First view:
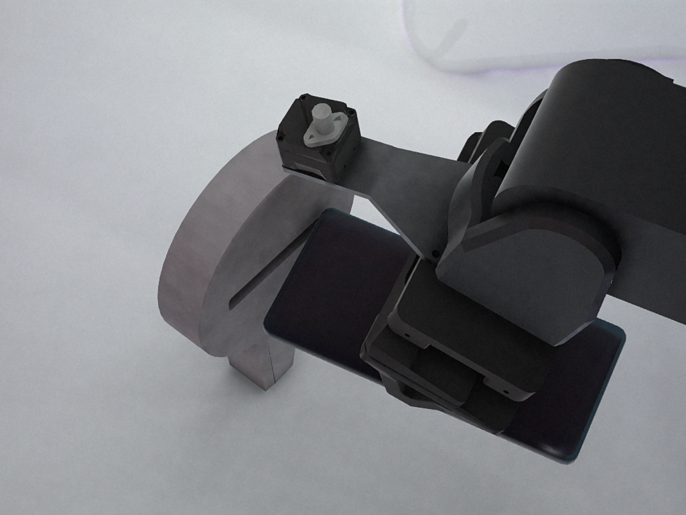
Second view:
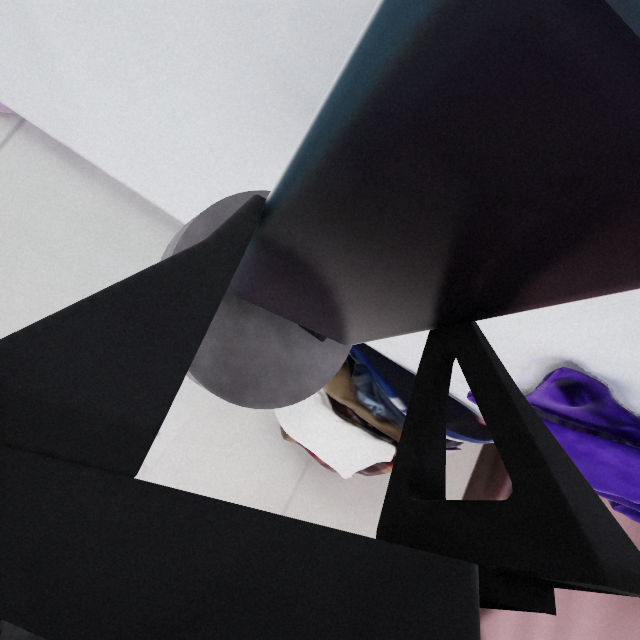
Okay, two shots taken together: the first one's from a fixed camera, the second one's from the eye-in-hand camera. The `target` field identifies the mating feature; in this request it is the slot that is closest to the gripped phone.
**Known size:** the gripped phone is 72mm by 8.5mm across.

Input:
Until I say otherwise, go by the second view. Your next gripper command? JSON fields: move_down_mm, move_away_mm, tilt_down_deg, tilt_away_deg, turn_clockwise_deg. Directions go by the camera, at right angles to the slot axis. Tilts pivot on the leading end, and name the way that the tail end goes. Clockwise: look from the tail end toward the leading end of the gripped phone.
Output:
{"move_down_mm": -5.8, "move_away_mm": 0.5, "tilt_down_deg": 11, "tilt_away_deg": 11, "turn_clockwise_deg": 7}
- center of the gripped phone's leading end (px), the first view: [293, 267]
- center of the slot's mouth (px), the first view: [280, 258]
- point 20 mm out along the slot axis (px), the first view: [312, 281]
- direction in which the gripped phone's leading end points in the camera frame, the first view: [-0.91, -0.38, 0.18]
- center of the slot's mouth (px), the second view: [279, 301]
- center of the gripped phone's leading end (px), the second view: [288, 312]
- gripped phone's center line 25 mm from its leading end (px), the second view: [307, 302]
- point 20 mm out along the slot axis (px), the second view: [300, 300]
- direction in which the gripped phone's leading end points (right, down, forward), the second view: [-0.40, 0.16, 0.91]
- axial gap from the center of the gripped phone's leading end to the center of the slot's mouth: 10.2 mm
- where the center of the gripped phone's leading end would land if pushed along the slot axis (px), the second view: [279, 312]
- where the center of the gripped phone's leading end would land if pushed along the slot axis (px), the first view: [276, 255]
